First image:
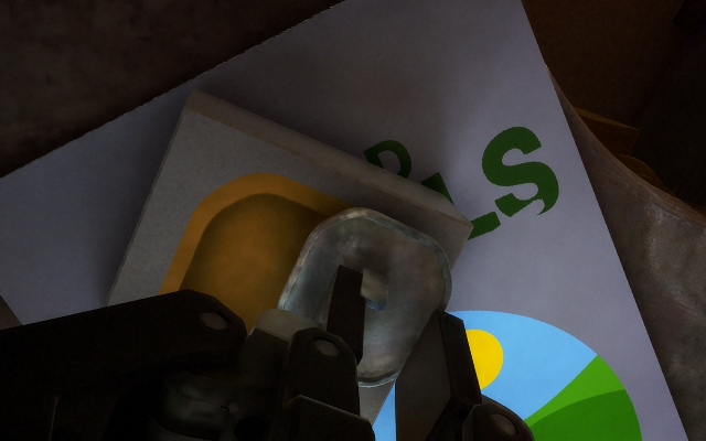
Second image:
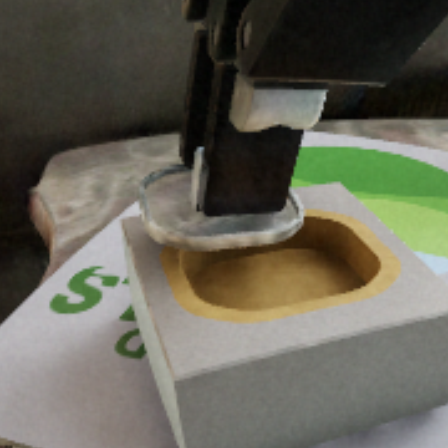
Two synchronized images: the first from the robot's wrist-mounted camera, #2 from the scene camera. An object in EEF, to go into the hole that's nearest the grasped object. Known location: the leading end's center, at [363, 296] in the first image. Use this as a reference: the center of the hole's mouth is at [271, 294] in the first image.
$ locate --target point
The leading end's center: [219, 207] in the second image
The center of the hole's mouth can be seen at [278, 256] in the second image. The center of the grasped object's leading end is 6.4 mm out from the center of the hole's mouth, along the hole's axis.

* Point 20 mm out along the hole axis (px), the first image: [274, 332]
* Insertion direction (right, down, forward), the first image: [-0.14, -0.29, 0.95]
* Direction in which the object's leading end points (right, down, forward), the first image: [0.06, -0.31, 0.95]
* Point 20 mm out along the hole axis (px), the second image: [280, 178]
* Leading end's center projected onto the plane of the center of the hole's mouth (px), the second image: [220, 230]
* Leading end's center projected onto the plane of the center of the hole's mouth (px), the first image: [359, 286]

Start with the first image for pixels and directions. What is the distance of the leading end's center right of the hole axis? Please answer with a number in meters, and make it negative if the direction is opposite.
0.0201

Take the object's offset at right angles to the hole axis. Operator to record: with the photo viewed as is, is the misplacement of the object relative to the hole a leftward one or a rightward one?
Rightward

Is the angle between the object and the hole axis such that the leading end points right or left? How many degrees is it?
Right, 11.7°

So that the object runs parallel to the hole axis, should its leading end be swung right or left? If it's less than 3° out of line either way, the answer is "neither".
Left
